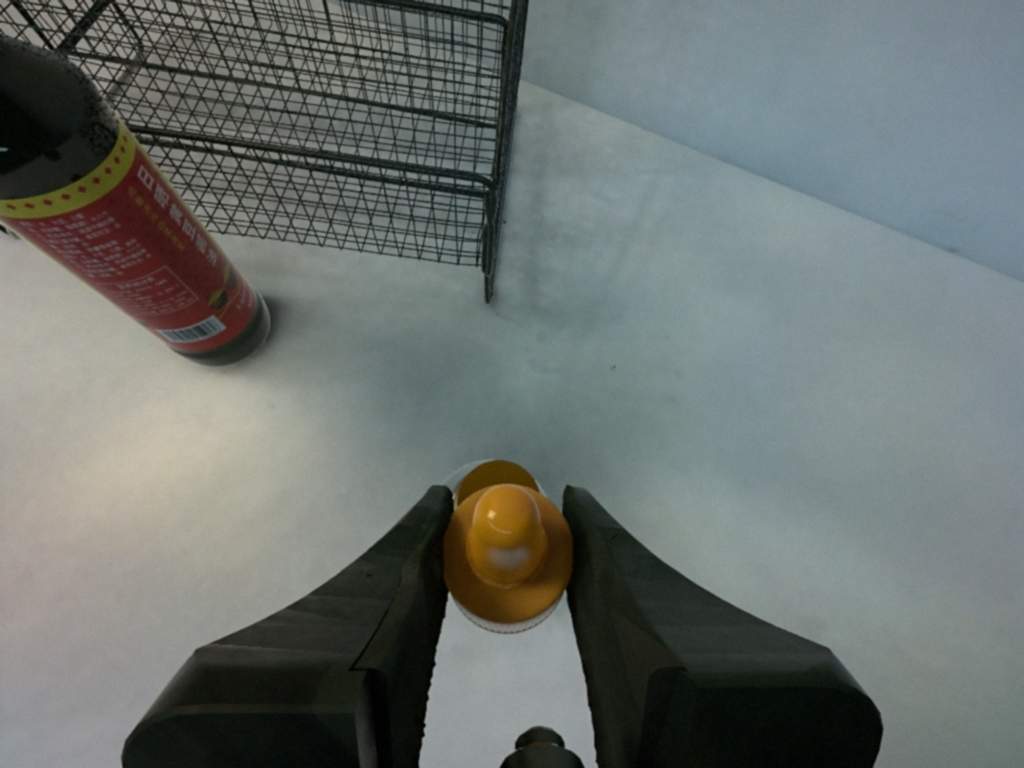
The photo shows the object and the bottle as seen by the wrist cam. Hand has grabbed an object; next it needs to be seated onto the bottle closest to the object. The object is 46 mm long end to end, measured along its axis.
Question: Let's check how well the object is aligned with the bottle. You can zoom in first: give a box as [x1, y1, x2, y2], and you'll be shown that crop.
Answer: [280, 348, 700, 768]
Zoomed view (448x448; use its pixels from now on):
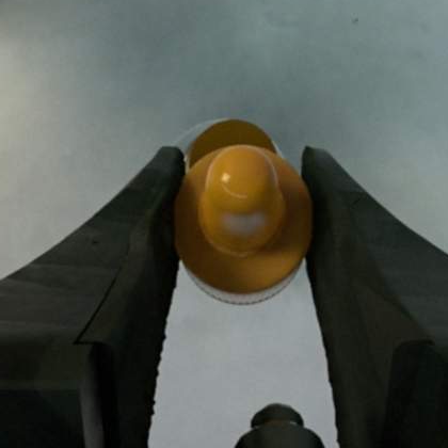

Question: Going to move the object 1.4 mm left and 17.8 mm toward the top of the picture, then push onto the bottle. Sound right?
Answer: Not yet. Swing the object's top 4.5° right and 11.0° toward the bottom of the picture, pivoting on its lower end. Then make that move, and guide it straight on.
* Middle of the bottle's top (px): [234, 163]
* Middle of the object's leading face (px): [242, 232]
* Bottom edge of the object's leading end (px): [242, 305]
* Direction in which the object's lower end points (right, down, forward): [-0.01, 0.55, 0.83]
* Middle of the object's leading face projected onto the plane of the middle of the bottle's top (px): [238, 232]
